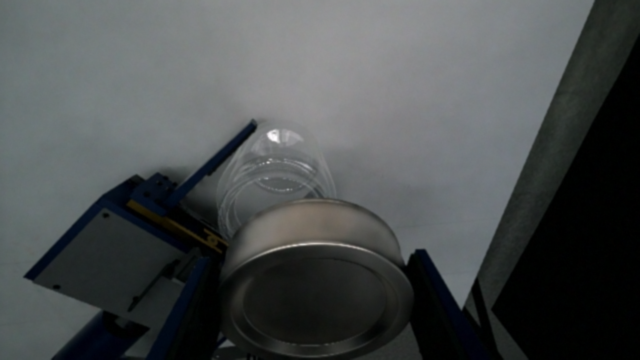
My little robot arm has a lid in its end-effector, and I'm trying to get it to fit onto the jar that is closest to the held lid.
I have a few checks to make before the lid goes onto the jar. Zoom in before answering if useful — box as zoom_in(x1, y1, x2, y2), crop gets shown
zoom_in(110, 20, 450, 360)
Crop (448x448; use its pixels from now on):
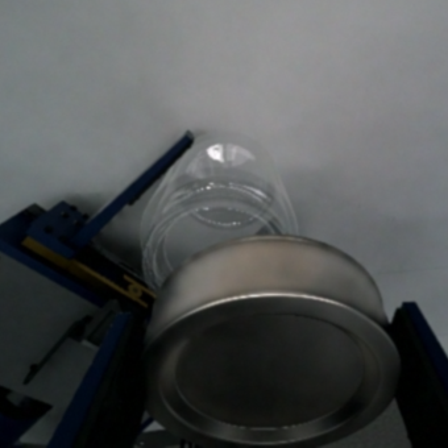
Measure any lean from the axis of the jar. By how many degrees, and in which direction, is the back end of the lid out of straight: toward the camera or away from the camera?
2°, away from the camera
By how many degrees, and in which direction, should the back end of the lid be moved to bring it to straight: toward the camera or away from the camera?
2°, toward the camera
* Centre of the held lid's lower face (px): [269, 327]
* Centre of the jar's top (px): [219, 272]
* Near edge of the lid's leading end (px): [274, 232]
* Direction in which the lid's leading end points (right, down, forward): [-0.04, -0.48, 0.88]
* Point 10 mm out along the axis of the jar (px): [218, 288]
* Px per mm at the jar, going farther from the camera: 1.9
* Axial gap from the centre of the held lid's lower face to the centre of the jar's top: 30.7 mm
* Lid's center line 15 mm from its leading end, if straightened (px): [274, 370]
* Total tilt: 5 deg
